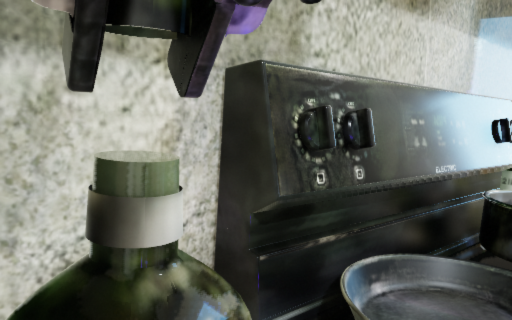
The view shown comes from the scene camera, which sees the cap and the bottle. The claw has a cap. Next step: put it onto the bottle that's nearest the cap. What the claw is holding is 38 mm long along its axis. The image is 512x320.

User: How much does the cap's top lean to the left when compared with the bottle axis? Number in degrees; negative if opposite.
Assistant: 0

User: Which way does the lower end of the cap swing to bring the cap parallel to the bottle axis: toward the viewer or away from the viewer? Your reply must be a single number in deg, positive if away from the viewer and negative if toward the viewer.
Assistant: -1

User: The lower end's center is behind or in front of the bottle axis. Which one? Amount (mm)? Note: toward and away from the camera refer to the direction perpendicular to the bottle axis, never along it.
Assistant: Unclear from this view: probably between 10 mm in front and 1 mm behind. I'd look again from closer, or from another side.

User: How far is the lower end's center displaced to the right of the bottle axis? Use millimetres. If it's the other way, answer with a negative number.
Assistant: 0
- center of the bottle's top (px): (137, 155)
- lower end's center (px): (141, 32)
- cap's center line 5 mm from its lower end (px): (142, 16)
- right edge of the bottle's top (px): (179, 157)
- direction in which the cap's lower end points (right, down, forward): [-0.07, 0.98, 0.16]
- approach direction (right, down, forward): [-0.07, 0.99, 0.14]
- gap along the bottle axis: 39 mm
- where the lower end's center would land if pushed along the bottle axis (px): (137, 156)
